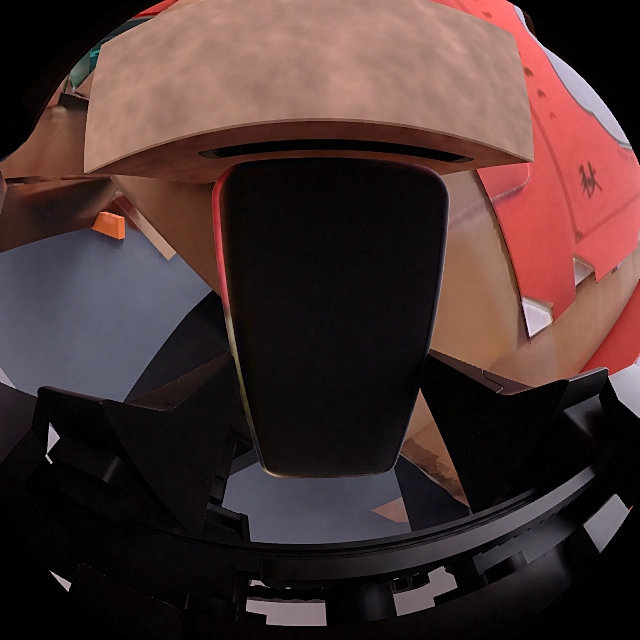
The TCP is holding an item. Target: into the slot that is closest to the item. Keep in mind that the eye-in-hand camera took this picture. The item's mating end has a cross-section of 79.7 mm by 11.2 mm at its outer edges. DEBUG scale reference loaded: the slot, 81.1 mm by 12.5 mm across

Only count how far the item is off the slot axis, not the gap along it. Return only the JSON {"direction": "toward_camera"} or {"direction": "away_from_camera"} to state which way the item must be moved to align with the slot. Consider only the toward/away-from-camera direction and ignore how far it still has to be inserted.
{"direction": "toward_camera"}
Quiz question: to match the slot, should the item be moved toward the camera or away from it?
Toward it
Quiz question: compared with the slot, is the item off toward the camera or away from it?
Away from it
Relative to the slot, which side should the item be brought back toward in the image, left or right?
Right
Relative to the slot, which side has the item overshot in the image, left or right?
Left
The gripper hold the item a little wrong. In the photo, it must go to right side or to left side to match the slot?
Right side
